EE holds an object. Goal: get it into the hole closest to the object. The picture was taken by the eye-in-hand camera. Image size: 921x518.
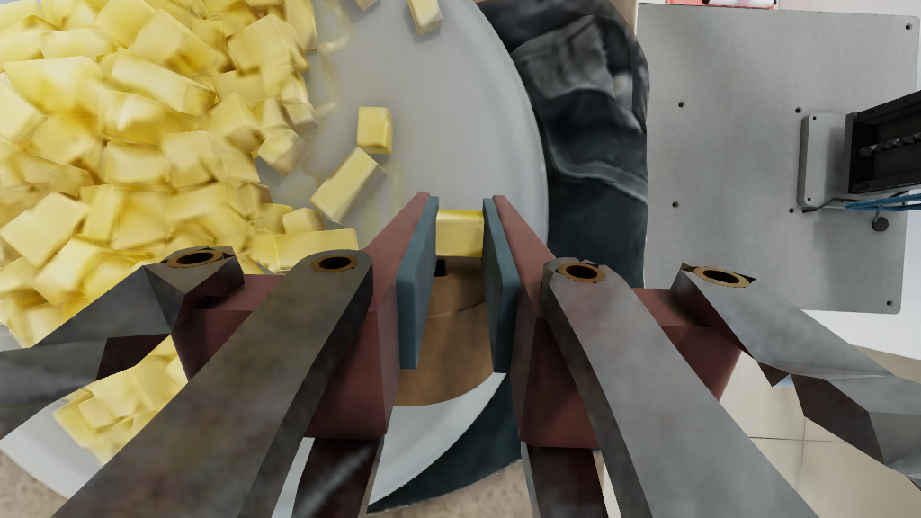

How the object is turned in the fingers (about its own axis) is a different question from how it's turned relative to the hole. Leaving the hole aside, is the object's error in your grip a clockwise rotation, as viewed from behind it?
No
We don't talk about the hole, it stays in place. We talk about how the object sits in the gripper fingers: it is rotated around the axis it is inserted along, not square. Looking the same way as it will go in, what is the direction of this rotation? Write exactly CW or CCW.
CCW
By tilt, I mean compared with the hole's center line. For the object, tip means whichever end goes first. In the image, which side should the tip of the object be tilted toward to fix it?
Right
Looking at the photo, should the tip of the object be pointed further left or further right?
It should be pointed further right.
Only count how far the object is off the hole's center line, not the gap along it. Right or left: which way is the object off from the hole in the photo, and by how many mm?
Right, 13.6 mm
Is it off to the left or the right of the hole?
right
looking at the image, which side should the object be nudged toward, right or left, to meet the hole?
left
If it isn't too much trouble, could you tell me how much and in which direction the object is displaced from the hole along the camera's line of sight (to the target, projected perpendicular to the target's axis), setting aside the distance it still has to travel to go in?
4.8 mm toward the camera
